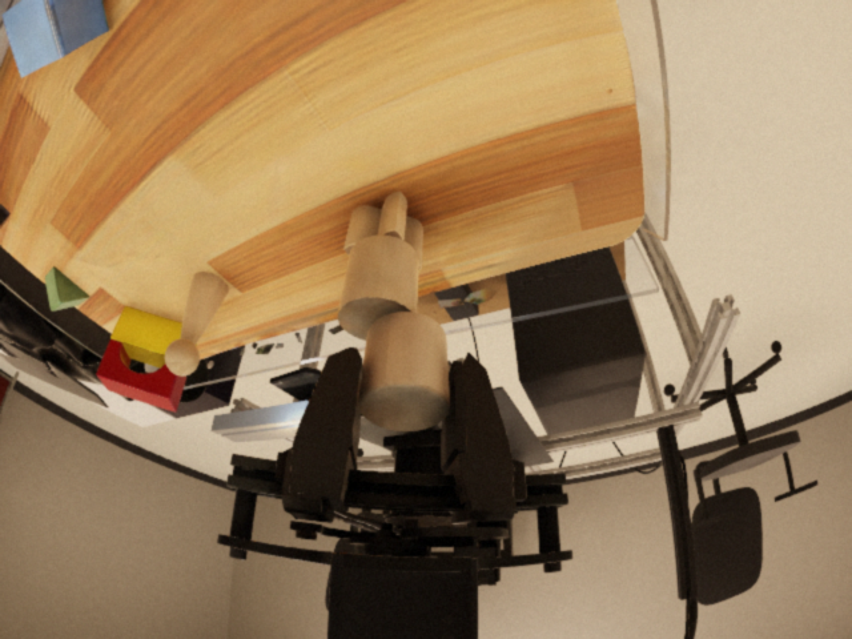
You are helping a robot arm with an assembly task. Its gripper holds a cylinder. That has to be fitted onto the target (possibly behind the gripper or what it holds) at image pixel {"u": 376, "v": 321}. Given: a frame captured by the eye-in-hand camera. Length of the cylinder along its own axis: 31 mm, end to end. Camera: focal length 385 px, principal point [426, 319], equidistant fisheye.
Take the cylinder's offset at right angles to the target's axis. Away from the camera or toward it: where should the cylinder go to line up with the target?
Toward it

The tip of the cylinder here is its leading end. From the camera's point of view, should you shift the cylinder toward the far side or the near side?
The near side

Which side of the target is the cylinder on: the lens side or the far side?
the far side

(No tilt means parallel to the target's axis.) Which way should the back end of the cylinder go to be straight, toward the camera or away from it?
Away from the camera, by 11°.

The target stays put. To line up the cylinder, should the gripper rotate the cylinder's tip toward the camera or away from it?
Rotate the tip 11° toward the camera.

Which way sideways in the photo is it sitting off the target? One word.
right

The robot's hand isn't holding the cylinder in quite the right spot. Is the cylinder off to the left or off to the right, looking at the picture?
It's off to the right.
